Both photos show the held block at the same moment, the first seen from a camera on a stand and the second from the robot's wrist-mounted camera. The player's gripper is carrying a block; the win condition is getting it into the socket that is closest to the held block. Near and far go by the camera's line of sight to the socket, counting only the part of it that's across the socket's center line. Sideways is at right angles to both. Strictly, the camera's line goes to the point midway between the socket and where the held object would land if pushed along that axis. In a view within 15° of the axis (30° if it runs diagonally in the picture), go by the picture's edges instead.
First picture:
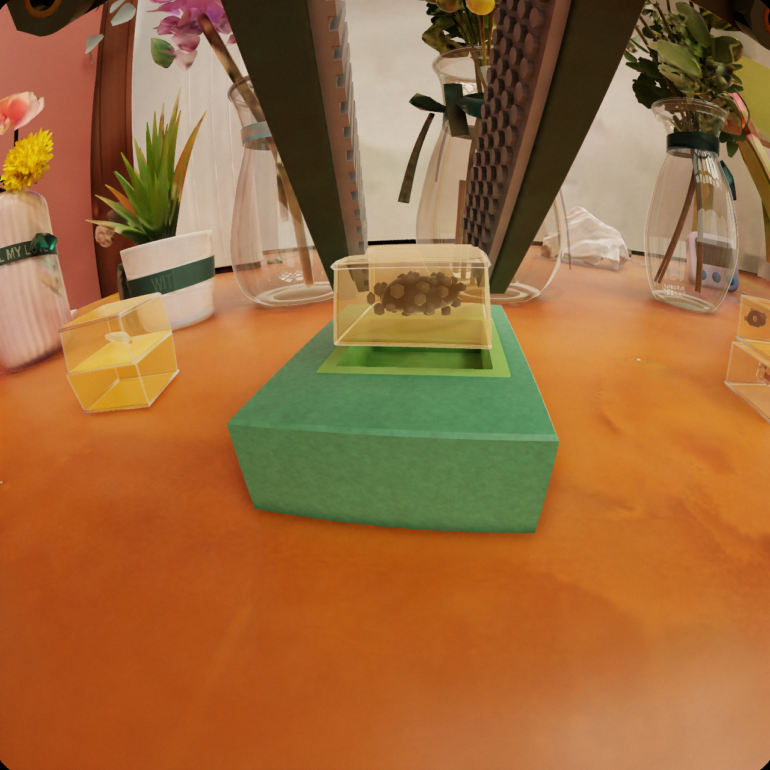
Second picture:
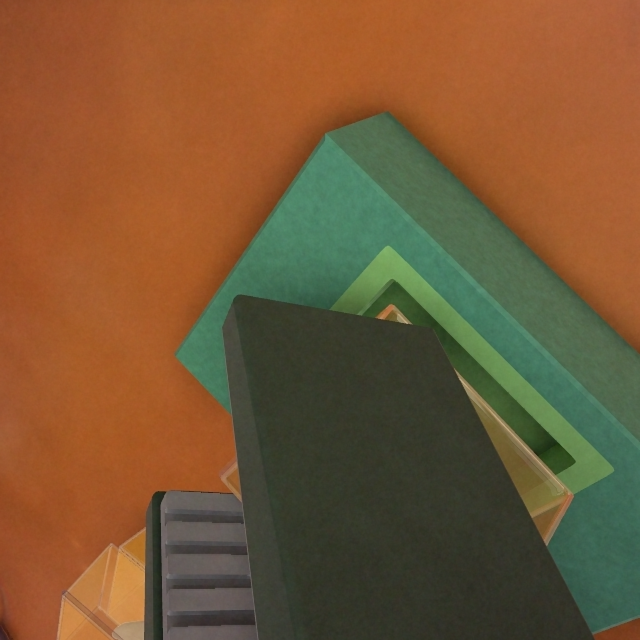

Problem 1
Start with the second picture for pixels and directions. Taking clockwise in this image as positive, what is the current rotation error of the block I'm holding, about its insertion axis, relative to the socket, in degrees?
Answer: +2°
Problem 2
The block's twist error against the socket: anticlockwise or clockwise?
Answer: The twist error is clockwise.
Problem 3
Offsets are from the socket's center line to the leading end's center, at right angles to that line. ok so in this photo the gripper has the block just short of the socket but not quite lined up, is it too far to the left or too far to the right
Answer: too far to the right
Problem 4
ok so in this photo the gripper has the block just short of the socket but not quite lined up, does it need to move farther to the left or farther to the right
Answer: farther to the left
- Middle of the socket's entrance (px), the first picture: [420, 339]
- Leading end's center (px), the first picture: [420, 322]
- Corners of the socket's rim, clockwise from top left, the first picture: [370, 319], [482, 320], [493, 369], [335, 366]
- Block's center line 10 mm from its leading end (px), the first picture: [419, 277]
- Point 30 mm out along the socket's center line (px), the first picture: [415, 204]
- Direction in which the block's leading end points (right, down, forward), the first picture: [0.06, 0.90, 0.44]
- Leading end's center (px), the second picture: [407, 450]
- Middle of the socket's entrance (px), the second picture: [410, 426]
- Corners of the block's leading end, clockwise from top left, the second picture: [273, 414], [392, 301], [576, 494], [419, 573]
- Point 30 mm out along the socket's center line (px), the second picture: [299, 574]
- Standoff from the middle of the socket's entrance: 4.4 mm
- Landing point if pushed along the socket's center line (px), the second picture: [420, 432]
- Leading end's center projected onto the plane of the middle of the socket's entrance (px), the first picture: [421, 341]
